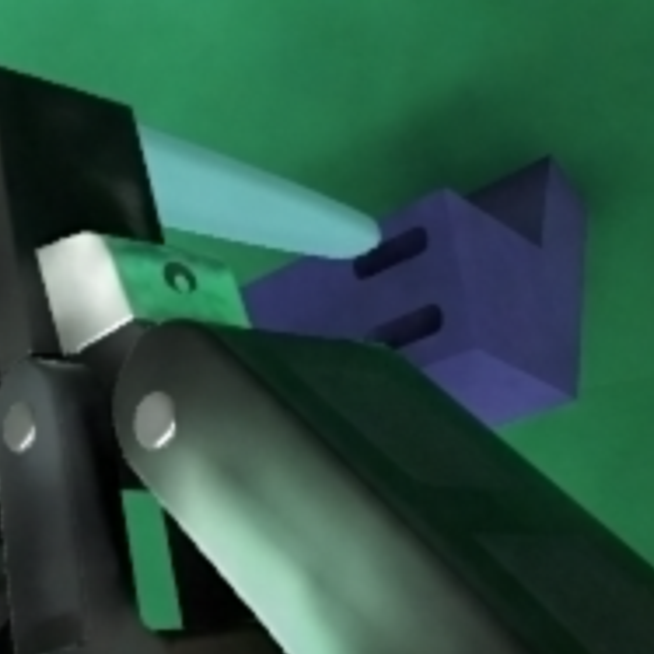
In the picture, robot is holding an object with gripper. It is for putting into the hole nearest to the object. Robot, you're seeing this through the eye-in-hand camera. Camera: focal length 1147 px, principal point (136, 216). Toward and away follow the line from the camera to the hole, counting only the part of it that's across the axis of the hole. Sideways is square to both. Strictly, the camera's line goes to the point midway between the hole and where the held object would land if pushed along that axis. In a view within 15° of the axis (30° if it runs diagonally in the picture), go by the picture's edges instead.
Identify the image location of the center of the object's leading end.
(372, 243)

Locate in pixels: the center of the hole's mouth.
(389, 253)

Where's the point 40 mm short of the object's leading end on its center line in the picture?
(185, 187)

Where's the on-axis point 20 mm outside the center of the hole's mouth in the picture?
(311, 209)

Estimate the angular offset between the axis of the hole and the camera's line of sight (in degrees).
42°

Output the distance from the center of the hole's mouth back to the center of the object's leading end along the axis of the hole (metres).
0.0040 m

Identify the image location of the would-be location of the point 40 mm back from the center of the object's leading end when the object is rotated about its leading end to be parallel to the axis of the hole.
(200, 147)

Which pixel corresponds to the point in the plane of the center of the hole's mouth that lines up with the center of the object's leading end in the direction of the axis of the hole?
(386, 251)

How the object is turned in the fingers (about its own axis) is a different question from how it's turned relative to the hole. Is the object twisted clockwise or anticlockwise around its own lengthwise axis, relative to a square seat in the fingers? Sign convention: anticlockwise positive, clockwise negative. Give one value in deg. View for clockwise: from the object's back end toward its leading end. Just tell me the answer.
0

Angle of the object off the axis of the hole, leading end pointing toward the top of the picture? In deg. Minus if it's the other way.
9

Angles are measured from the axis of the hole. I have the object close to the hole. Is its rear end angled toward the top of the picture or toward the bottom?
Bottom
